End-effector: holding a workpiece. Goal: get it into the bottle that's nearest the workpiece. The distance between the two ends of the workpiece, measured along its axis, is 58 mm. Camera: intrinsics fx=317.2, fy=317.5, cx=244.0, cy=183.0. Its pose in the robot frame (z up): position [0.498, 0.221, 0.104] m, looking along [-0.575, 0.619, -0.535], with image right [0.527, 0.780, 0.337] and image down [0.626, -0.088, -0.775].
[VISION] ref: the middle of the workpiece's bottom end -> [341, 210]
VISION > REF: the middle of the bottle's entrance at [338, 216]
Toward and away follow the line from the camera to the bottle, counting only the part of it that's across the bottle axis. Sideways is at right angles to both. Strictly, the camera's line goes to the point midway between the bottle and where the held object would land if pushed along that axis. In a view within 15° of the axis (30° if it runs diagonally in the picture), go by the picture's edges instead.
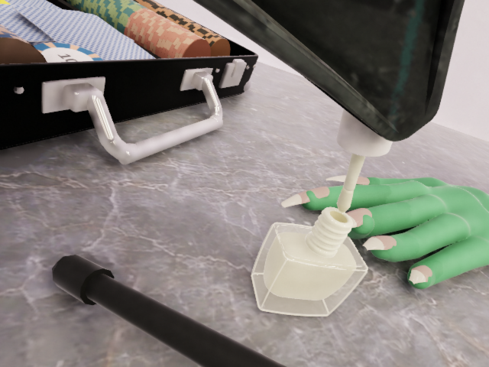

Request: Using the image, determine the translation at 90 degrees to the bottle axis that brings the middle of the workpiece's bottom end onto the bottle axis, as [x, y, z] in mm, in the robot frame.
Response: [0.5, -0.2, 0.0]

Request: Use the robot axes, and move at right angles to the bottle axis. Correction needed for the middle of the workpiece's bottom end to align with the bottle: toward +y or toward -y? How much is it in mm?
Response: -y, 0.2 mm

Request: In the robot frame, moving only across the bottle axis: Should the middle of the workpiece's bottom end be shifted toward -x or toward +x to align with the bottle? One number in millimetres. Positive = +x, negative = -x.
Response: 0.5

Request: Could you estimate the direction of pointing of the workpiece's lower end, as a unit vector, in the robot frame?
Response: [0.13, 0.27, -0.95]

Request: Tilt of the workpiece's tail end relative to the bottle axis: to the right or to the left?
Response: left

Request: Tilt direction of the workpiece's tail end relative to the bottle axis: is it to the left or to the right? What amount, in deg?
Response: left, 13°

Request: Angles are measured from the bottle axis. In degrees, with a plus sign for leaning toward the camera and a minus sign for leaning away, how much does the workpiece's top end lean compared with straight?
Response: +12°

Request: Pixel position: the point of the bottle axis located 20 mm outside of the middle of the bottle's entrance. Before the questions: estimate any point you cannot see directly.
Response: [370, 171]

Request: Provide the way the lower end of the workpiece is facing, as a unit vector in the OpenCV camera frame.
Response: [-0.04, 0.80, 0.60]

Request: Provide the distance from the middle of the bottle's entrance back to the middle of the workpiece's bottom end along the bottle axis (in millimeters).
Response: 2.3 mm

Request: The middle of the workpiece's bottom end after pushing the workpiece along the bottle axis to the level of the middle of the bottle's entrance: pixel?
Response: [338, 215]
